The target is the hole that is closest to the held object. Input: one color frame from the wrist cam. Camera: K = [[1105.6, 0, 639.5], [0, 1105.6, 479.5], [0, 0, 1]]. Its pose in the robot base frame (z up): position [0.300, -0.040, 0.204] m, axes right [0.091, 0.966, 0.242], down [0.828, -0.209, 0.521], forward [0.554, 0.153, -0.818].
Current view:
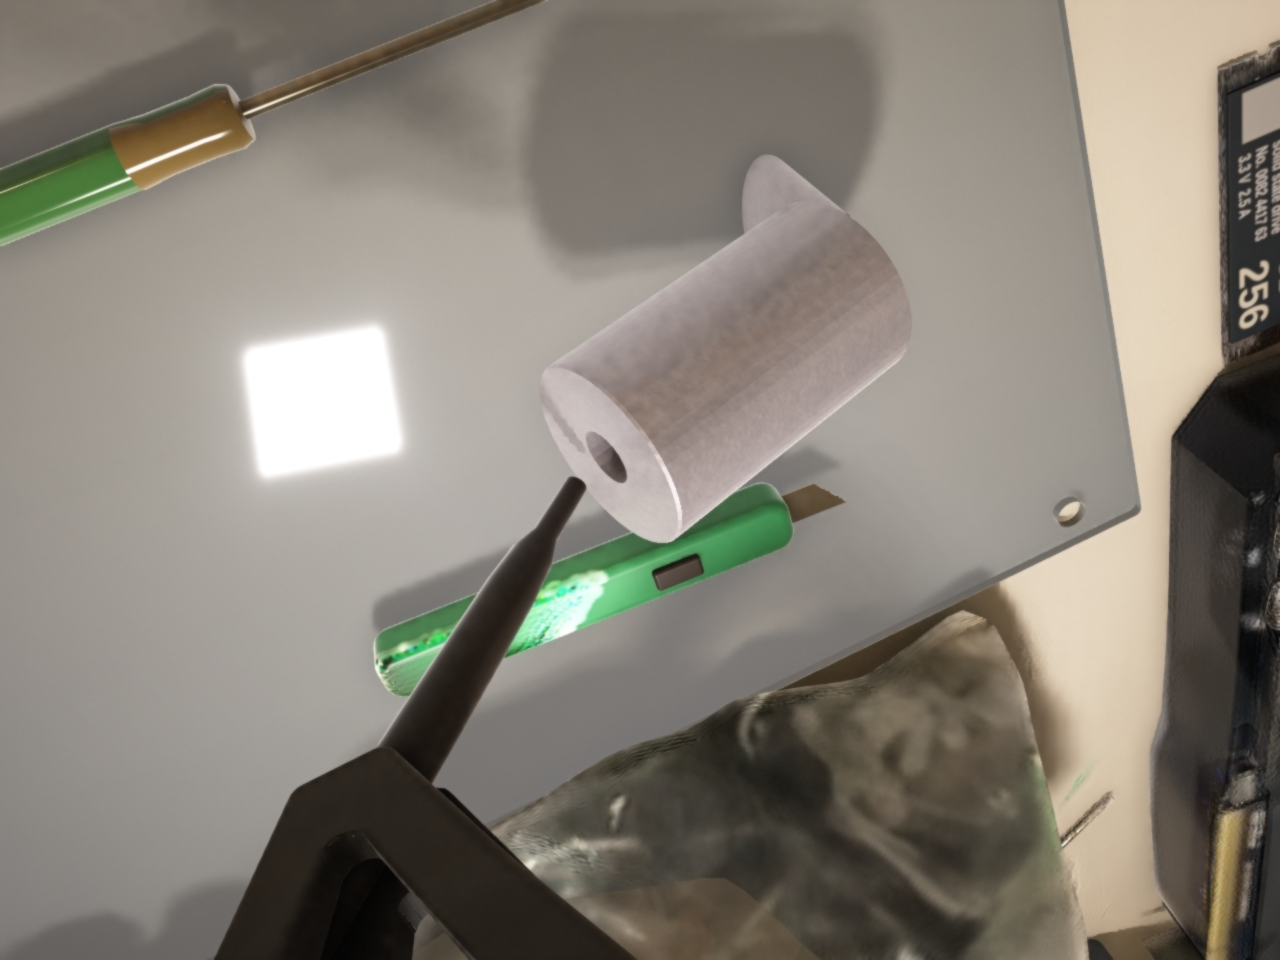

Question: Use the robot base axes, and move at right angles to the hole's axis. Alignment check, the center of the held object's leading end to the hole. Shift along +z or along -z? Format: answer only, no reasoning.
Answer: +z
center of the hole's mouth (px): (606, 457)
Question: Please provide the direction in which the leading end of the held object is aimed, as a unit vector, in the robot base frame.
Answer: [-0.14, 0.59, -0.79]
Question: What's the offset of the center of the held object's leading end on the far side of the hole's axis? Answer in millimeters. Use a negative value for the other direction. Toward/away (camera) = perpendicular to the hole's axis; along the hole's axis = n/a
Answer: 5.3
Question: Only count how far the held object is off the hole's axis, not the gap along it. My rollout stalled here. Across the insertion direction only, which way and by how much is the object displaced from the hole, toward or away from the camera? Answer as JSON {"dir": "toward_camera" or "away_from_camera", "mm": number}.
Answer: {"dir": "away_from_camera", "mm": 5.3}
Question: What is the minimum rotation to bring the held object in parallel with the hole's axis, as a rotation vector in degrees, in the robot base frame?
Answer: [27, 5, -1]
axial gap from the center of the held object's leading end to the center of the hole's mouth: 5.5 mm
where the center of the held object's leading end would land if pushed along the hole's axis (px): (600, 467)
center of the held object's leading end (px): (576, 485)
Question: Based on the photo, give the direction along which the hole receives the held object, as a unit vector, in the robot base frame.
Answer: [-0.19, 0.89, -0.42]
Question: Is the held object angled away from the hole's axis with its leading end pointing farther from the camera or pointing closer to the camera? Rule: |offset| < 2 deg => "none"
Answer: farther
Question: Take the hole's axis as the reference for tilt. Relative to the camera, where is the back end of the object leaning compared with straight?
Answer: Toward the camera
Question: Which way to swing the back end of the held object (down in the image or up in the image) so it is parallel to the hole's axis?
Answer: up
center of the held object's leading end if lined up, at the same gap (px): (581, 475)
